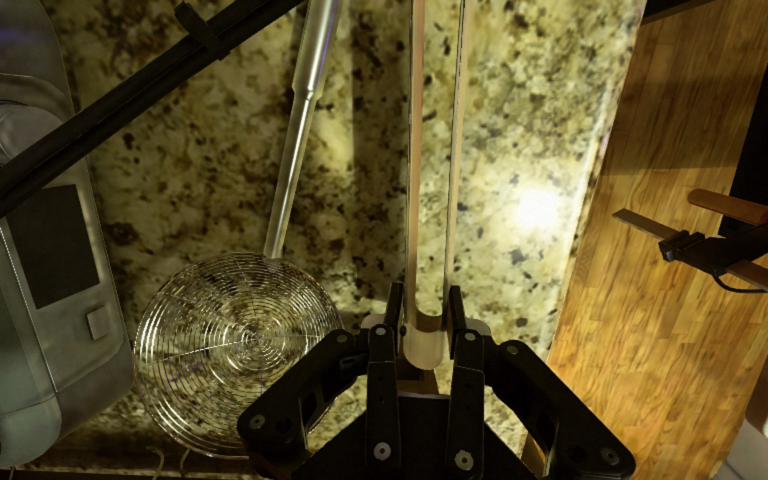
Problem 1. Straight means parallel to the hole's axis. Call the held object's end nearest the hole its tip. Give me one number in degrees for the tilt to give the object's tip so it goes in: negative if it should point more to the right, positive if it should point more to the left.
+4°
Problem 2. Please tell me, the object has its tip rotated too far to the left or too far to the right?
Too far to the right.
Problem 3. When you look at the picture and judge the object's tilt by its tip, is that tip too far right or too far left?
The tip is too far right.
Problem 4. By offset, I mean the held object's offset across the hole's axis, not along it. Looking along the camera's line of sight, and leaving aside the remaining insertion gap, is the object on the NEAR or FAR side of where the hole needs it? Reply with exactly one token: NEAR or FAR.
NEAR
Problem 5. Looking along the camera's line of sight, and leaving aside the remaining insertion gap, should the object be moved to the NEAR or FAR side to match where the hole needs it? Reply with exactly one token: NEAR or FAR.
FAR
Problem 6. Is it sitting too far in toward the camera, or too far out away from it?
Too far in toward the camera
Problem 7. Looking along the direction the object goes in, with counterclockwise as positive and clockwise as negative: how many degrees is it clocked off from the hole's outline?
-20°
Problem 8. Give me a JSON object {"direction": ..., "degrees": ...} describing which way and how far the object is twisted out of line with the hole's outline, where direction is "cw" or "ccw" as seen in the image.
{"direction": "cw", "degrees": 20}
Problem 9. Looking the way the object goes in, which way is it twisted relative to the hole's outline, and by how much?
Clockwise, 20°
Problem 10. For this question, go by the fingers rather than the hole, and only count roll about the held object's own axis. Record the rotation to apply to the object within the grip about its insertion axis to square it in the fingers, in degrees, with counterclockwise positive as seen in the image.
+12°
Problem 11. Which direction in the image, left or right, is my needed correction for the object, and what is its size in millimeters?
Left, 13 mm
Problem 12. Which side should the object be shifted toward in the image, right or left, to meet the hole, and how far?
Left, 13 mm
